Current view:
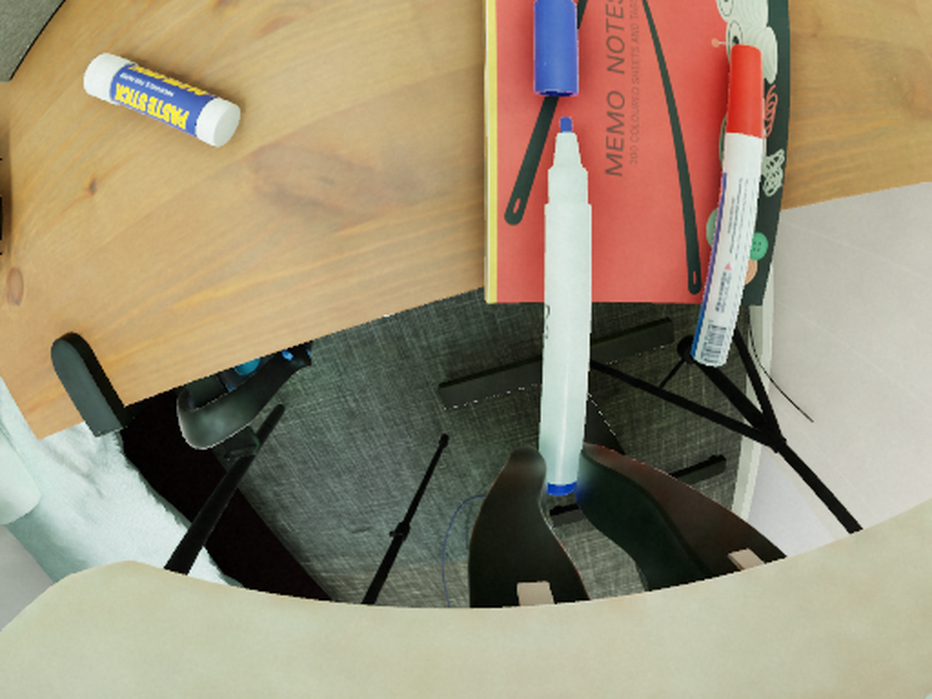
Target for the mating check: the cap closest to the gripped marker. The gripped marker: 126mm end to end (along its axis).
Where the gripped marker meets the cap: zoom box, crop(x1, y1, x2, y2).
crop(420, 40, 610, 230)
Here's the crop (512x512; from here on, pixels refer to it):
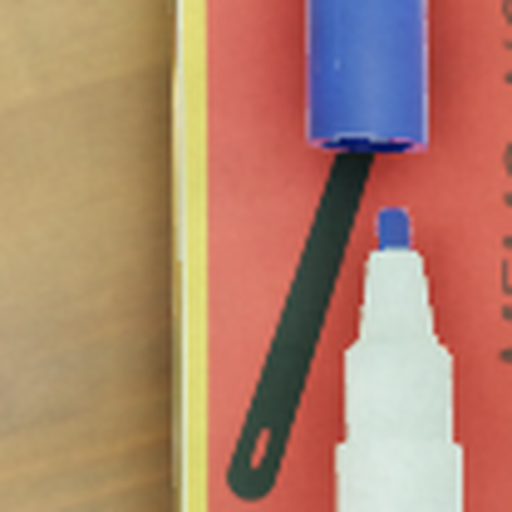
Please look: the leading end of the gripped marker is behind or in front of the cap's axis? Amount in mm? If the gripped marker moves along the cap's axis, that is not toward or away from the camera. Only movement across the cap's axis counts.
Can't tell exactly from this view: probably between 25.0 mm in front and 6.0 mm in front. I'd look again from closer, or from another side.
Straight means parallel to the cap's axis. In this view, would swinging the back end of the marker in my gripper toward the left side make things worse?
No
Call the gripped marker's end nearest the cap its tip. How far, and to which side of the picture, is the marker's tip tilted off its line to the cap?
2.7° to the left
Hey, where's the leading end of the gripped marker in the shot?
(392, 210)
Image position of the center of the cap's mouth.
(367, 145)
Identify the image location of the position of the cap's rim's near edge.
(367, 138)
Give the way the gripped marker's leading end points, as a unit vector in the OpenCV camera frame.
[-0.01, -0.98, -0.20]
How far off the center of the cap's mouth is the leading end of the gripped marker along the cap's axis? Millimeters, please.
9.2 mm
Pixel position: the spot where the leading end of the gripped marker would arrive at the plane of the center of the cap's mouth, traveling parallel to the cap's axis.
(393, 136)
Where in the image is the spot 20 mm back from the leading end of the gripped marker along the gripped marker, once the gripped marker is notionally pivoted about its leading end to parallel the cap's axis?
(389, 373)
